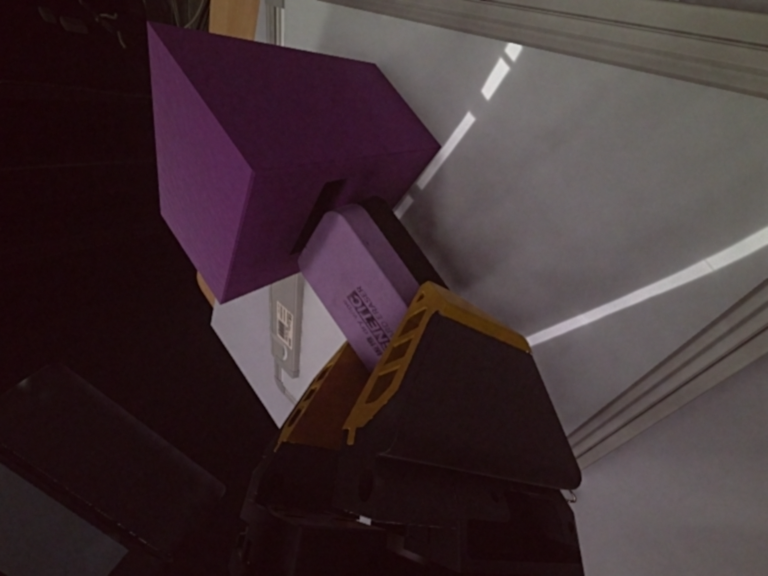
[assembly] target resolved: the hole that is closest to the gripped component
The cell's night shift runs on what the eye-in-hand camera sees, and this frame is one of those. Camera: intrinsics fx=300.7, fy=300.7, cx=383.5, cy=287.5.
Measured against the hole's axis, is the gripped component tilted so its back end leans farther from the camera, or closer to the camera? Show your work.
If it were straight, the gripped component would be seen about 69° from end-on
It's seen about 72° from end-on
Its back end leans 72 - 69 = 3° farther from the camera, so its leading end points closer to the camera
So: Farther

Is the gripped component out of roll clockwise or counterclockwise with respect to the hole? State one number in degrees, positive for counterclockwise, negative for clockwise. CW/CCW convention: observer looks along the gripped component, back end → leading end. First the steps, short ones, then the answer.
Across its leading end, its midline runs from [308, 234] to [351, 219]
Matched to the hole, that would run from [309, 234] to [351, 219]
So it's rolled about 0°
So: 0

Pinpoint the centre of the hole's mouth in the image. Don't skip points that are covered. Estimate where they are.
[329, 217]

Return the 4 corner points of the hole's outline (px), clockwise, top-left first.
[325, 181], [375, 172], [332, 240], [289, 255]

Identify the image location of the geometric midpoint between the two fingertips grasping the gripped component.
[395, 311]

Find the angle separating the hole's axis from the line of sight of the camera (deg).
67

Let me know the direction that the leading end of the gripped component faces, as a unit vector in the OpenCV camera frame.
[-0.58, -0.81, 0.06]

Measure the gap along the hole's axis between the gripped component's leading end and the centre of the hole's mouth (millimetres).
3.3
